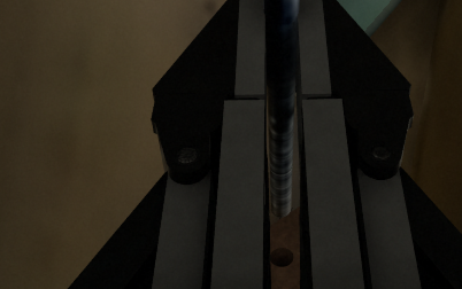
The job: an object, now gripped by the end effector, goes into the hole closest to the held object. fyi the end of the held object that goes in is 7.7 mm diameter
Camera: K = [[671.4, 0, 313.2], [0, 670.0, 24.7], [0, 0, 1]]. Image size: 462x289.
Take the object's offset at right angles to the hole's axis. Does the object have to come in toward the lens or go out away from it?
in
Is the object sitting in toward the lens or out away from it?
out
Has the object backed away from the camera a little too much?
Yes
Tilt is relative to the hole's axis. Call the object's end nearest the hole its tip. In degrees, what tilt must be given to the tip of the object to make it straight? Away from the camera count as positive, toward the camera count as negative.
-21°
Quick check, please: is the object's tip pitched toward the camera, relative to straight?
No
